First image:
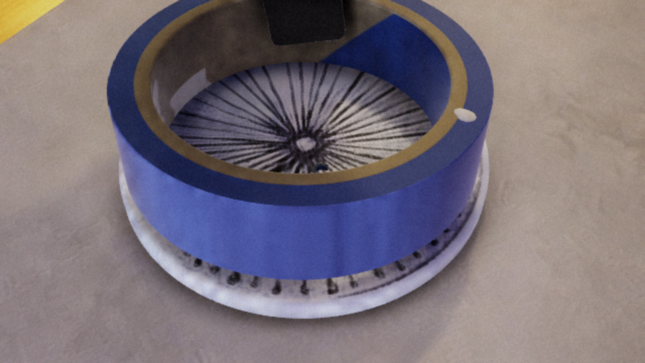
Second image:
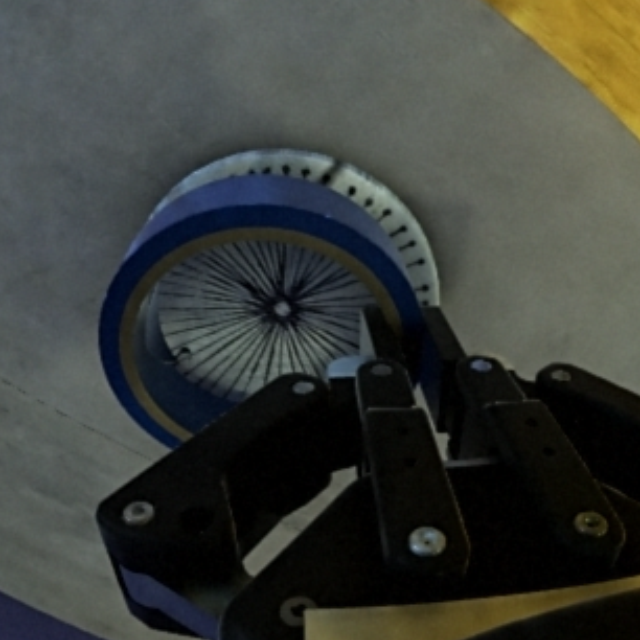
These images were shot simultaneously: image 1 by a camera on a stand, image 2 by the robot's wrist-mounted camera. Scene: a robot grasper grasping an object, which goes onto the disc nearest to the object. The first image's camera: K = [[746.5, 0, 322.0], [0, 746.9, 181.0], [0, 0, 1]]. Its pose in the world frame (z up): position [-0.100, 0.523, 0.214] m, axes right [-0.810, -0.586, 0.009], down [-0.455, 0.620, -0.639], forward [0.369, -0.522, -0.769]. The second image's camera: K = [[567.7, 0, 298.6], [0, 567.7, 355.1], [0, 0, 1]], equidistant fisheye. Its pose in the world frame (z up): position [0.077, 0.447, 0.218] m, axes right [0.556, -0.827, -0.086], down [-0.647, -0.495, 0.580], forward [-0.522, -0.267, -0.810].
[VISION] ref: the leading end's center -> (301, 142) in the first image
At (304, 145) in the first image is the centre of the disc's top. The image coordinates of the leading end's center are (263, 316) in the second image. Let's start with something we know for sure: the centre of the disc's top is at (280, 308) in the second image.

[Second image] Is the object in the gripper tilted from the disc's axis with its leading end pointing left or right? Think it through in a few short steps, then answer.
Leading end at (263, 316)
20 mm back along its center line: (261, 353)
If it were straight, that would be at (254, 352)
The difference has a component of 6.9 px right
At about 3.43 px/mm, that's 6.9 / 3.43 = 2.0 mm
Its back end leans asin(2.0 / 20) = 6° that way, so its leading end points left
Final answer: left

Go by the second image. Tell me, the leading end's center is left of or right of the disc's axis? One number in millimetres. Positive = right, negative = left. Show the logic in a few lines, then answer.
Leading end at (263, 316), disc at (280, 308)
Gap along the axis ≈ 6.6 mm
Pushed straight on, it lands at (266, 306)
Its miss has a component of 14.5 px left
Scale that way ≈ 3.03 px/mm
Offset = 14.5 / 3.03 = 4.8 mm
Final answer: -4.8

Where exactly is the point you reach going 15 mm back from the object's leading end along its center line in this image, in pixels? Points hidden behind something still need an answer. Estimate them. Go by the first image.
(301, 98)

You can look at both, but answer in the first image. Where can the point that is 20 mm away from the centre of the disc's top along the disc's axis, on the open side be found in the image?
(304, 93)

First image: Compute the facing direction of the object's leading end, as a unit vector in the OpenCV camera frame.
[-0.01, 0.71, 0.70]

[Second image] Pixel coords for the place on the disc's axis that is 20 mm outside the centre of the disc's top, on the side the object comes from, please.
(273, 342)

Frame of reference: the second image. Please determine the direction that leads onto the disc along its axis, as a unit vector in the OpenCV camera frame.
[0.09, -0.58, 0.81]

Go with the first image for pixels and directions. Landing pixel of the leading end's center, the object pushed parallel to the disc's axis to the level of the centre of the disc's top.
(302, 158)

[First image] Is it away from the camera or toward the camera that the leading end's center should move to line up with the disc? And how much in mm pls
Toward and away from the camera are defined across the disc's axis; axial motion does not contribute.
4.7 mm away
